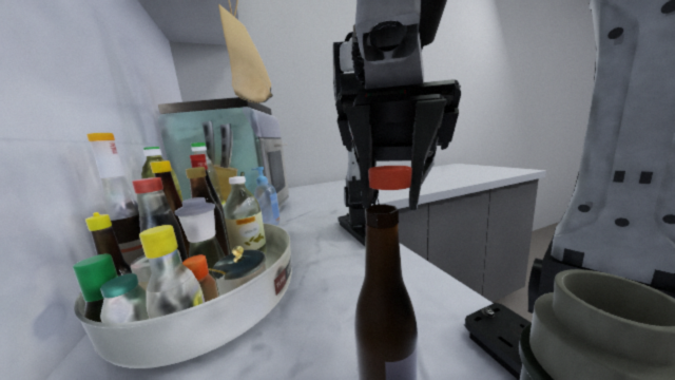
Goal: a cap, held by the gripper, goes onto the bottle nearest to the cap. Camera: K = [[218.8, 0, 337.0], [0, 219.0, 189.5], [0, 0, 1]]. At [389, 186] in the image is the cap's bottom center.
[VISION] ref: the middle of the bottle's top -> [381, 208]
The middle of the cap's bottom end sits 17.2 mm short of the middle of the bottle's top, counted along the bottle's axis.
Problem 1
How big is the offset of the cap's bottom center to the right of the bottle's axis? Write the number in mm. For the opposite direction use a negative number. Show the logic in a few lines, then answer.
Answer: Bottom at [389, 186], bottle at [381, 208]
Gap along the axis ≈ 17.2 mm
Pushed straight on, it lands at [390, 208]
Its miss has a component of 9.2 px right
Scale that way ≈ 1.36 px/mm
Offset = 9.2 / 1.36 = 6.8 mm
Final answer: +6.8
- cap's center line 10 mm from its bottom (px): [389, 172]
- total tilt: 2°
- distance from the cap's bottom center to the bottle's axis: 6.8 mm
